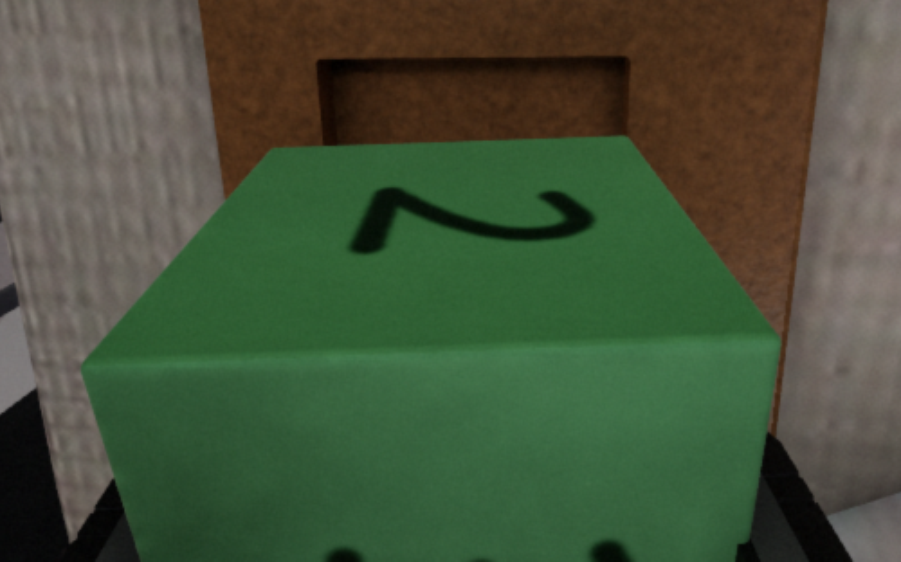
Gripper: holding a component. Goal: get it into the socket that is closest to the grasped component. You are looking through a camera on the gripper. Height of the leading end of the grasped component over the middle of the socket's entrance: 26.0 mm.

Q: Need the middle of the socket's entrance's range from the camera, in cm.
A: 15.7 cm

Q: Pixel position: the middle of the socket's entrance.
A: [473, 208]

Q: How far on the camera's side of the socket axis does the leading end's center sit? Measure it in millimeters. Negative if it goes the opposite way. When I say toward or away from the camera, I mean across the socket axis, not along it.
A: -10

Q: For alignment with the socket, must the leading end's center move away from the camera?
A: No

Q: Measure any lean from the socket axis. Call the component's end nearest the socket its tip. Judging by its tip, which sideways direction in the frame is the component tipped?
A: Left

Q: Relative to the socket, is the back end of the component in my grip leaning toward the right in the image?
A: Yes

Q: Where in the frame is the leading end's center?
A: [458, 295]

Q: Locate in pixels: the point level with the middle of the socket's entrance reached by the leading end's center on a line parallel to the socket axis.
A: [472, 250]

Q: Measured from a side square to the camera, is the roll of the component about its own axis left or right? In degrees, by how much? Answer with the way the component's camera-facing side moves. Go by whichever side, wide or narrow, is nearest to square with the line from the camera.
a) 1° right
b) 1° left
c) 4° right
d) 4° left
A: d

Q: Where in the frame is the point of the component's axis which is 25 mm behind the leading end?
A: [456, 371]

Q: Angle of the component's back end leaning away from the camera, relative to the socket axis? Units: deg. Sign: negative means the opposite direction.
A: 4

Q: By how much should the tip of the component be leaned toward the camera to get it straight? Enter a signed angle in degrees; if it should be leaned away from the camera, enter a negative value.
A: -4°

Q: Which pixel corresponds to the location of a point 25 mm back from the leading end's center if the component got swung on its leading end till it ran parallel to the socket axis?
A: [438, 357]

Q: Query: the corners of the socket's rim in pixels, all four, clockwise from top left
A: [315, 59], [630, 55], [618, 344], [340, 337]

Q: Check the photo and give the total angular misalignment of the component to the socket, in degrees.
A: 9
